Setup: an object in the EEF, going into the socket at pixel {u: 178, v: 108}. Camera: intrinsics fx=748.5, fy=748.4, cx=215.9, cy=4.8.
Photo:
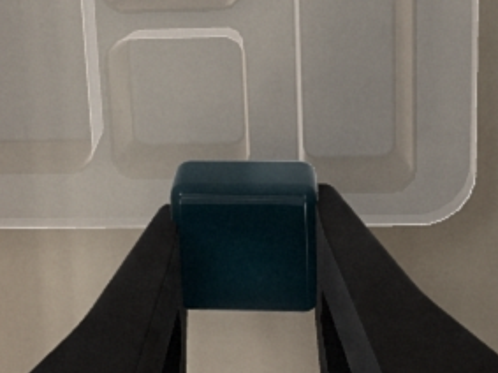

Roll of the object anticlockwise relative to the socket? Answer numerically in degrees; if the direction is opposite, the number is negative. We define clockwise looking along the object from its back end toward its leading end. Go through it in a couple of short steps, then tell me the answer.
Across its leading end, its midline runs from [181, 215] to [315, 216]
Matched to the socket, that would run from [181, 215] to [315, 215]
So it's rolled about 1° clockwise
=> -1
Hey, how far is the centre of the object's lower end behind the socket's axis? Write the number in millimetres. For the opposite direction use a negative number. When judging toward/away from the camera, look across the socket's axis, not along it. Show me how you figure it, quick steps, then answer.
Leading end at [247, 215], socket at [178, 108]
Gap along the axis ≈ 8.4 mm
Pushed straight in, it lands at [249, 192]
Its miss has a component of 66.3 px away from the viewer
Scale that way ≈ 5.9 px/mm
Offset = 66.3 / 5.9 = 11.2 mm
=> 11.2
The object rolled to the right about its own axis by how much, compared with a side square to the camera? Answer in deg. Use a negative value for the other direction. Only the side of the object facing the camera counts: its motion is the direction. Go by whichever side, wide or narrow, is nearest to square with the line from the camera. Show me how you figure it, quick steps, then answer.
Across its leading end, its midline runs from [181, 215] to [315, 216]
Square to the camera, that would run from [181, 208] to [314, 222]
So it's rolled about 6° to the left
=> -6
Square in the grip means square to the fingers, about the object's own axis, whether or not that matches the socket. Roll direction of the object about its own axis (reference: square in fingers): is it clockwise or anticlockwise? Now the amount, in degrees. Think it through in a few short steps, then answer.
Across its leading end, its midline runs from [181, 215] to [315, 216]
Square in the fingers, that would run from [181, 214] to [315, 216]
So it's rolled about 0°
=> 0°
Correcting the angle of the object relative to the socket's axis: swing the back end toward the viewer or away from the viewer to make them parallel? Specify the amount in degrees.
Toward, 8°
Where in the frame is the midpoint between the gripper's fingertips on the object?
[246, 224]
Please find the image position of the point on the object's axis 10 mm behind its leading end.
[244, 256]
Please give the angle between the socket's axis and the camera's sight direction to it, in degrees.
19°
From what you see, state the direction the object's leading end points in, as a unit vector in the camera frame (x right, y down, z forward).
[0.09, -0.30, 0.95]
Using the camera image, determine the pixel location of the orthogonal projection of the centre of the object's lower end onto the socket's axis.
[171, 125]
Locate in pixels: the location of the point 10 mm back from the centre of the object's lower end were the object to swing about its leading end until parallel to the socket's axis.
[245, 247]
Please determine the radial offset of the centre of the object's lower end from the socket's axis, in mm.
18.0 mm
